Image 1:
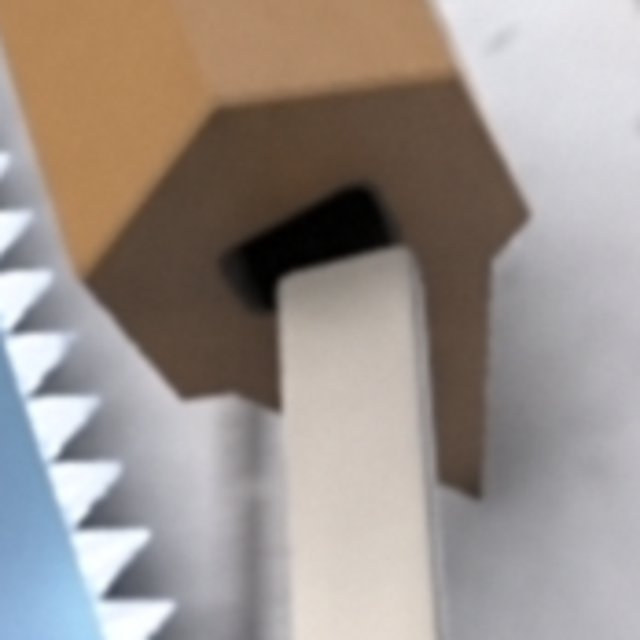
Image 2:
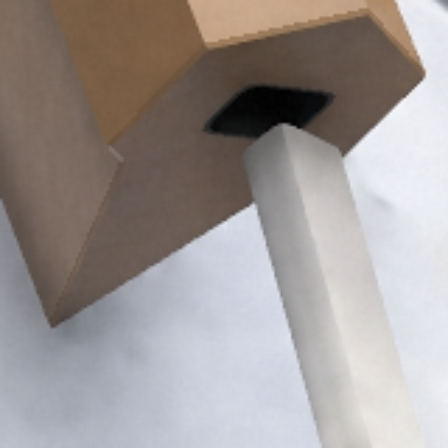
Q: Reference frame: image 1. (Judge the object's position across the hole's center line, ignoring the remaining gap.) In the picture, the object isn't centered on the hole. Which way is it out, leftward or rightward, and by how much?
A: Rightward, 1.7 mm

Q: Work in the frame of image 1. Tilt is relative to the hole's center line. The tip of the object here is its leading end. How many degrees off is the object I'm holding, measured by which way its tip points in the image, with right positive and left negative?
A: 14°

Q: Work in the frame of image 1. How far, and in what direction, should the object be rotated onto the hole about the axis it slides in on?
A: 11 degrees counterclockwise

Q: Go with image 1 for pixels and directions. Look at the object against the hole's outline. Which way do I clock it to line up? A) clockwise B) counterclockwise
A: B
